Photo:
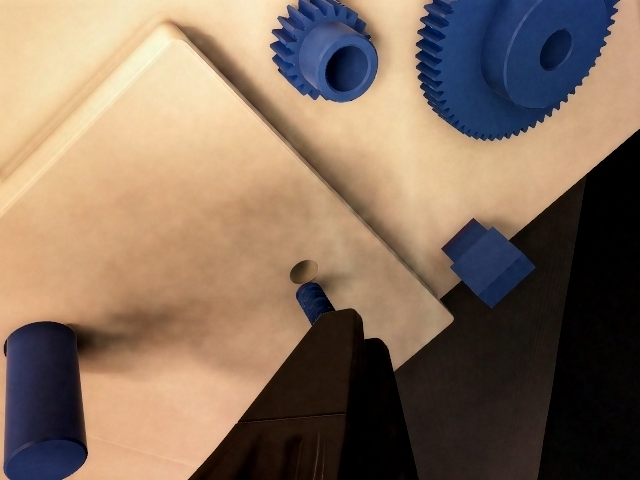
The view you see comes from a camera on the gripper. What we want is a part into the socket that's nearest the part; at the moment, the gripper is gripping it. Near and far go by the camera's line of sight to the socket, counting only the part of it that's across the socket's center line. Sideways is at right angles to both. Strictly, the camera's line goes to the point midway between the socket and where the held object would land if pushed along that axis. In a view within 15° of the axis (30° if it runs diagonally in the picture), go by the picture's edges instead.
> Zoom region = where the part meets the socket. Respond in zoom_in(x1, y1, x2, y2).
zoom_in(240, 240, 350, 350)
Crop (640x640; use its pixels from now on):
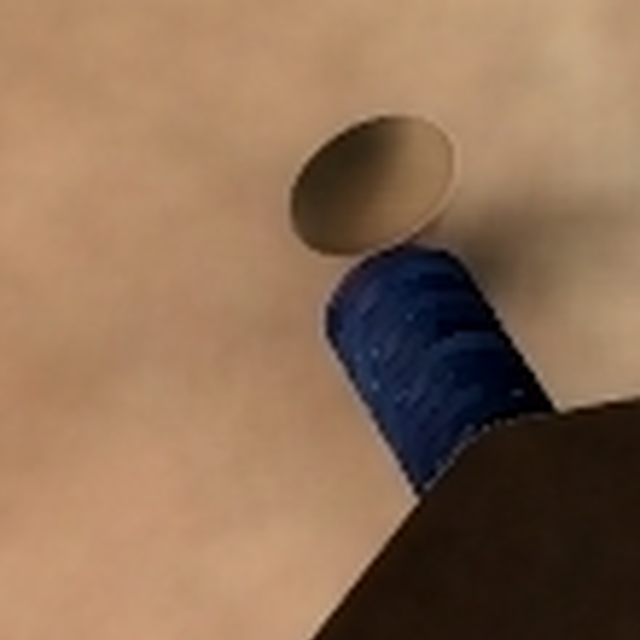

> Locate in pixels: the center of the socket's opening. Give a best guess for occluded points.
x=374, y=188

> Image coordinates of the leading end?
x=396, y=304

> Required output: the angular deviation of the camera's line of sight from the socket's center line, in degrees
45.8°

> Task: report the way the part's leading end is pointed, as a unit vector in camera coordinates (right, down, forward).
[-0.36, -0.49, 0.80]

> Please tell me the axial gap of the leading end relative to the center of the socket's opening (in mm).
2.0 mm

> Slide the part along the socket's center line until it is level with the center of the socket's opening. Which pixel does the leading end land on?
x=382, y=280

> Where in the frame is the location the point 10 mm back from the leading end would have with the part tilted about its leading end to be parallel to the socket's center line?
x=472, y=431

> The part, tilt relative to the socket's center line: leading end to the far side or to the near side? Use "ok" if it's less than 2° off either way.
far side

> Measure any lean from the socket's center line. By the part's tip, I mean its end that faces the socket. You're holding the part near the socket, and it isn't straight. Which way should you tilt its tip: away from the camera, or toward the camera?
toward

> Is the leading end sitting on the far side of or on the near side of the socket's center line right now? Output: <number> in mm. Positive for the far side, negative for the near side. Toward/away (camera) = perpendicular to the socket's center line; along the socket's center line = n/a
6.3

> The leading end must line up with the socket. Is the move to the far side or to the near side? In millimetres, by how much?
near side, 6.3 mm
